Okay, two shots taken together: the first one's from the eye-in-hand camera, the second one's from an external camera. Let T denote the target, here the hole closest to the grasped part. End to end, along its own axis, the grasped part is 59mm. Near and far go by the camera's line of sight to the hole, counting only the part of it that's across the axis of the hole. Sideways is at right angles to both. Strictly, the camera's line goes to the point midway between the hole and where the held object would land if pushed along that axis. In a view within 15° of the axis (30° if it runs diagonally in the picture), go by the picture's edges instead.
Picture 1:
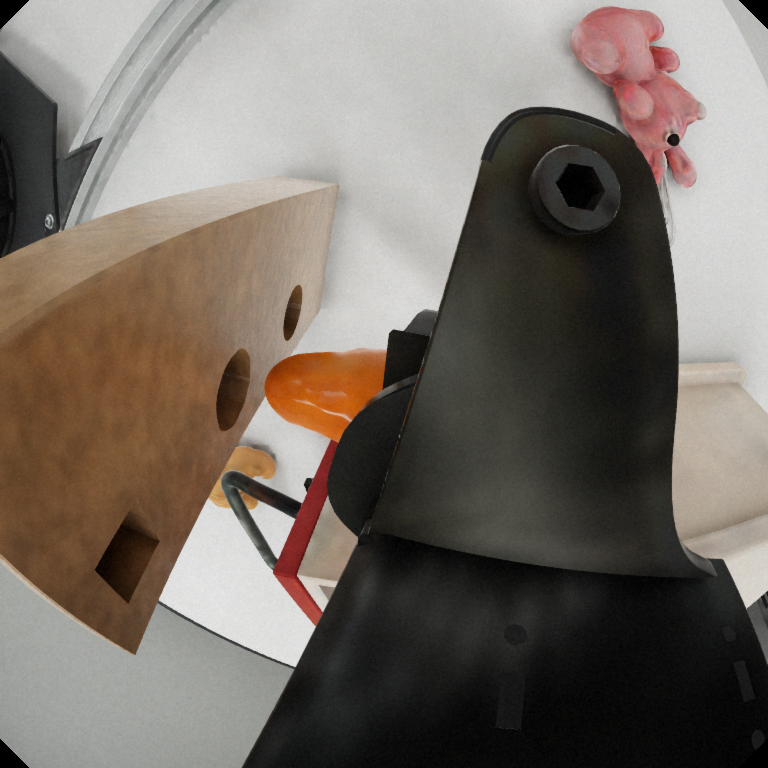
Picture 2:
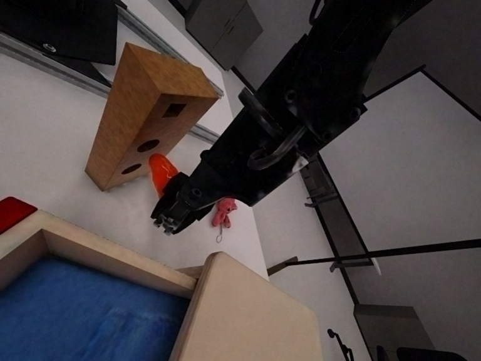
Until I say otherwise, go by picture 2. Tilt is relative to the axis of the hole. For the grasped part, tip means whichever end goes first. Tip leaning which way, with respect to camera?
Toward the camera.

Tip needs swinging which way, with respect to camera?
Away from the camera.

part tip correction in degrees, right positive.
-8

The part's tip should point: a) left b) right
a

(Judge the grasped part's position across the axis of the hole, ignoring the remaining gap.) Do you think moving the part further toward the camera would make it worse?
No
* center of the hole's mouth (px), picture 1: [234, 390]
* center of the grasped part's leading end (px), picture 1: [265, 382]
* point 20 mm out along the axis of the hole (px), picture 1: [317, 411]
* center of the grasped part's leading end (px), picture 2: [153, 153]
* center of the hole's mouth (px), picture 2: [148, 145]
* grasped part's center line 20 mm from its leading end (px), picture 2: [165, 175]
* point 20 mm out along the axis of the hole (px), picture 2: [164, 166]
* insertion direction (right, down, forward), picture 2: [-0.55, -0.82, -0.14]
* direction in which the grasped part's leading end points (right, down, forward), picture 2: [-0.40, -0.89, -0.19]
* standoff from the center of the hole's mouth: 0.64 cm
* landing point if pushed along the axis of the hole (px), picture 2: [149, 147]
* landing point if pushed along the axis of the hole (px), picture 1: [239, 376]
